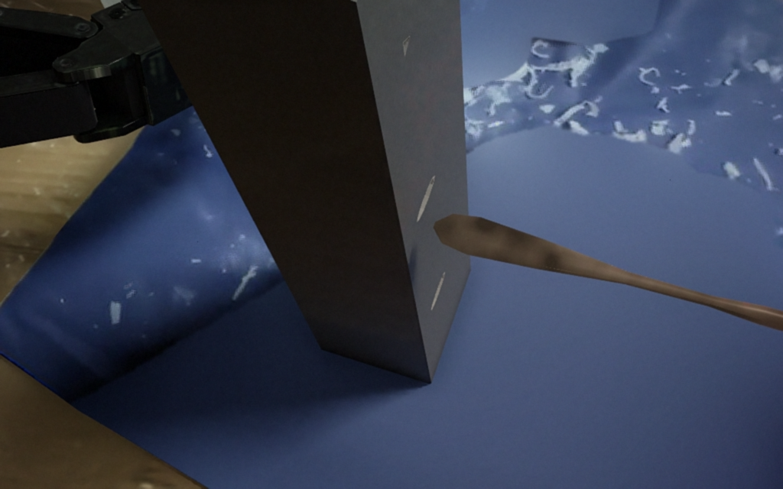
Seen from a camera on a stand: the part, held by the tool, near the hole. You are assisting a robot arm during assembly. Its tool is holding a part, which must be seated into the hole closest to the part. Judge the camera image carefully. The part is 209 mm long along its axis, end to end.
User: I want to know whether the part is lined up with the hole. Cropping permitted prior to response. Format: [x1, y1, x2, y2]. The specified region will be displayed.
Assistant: [330, 90, 580, 340]
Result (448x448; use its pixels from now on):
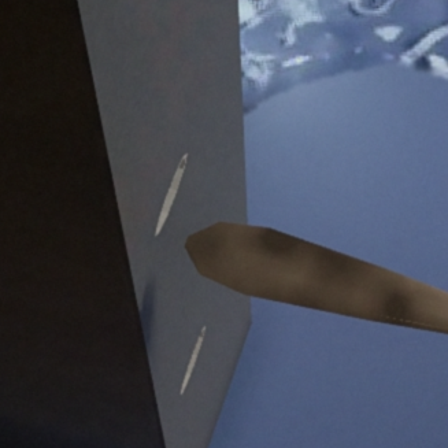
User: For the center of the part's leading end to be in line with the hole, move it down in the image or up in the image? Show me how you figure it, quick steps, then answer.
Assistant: Leading end at [186, 241], hole at [171, 194]
Gap along the axis ≈ 4.6 mm
Pushed straight in, it lands at [150, 231]
Its miss has a component of 41.6 px down in the image
Scale that way ≈ 8.02 px/mm
Offset = 41.6 / 8.02 = 5.2 mm
=> Up
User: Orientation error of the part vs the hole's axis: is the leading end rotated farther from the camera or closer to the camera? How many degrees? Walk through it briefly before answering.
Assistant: If it were straight, the part would be seen about 79° from end-on
It's seen about 78° from end-on
Its rear end leans 79 - 78 = 1° closer to the camera, so its leading end points farther from the camera
=> 1° farther
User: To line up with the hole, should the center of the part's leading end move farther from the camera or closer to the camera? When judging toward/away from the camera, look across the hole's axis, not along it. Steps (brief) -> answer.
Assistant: Leading end at [186, 241], hole at [171, 194]
Gap along the axis ≈ 4.6 mm
Pushed straight in, it lands at [150, 231]
Its miss has a component of 10.3 px closer to the camera
Scale that way ≈ 1.74 px/mm
Offset = 10.3 / 1.74 = 5.9 mm
=> Farther
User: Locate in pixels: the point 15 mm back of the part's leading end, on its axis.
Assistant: [304, 273]
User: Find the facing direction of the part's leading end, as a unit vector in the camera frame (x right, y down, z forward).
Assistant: [-0.93, -0.26, 0.25]
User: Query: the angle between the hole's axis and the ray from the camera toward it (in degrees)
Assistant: 78
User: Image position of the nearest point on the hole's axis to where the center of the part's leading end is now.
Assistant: [206, 203]
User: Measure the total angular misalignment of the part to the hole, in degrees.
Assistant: 1
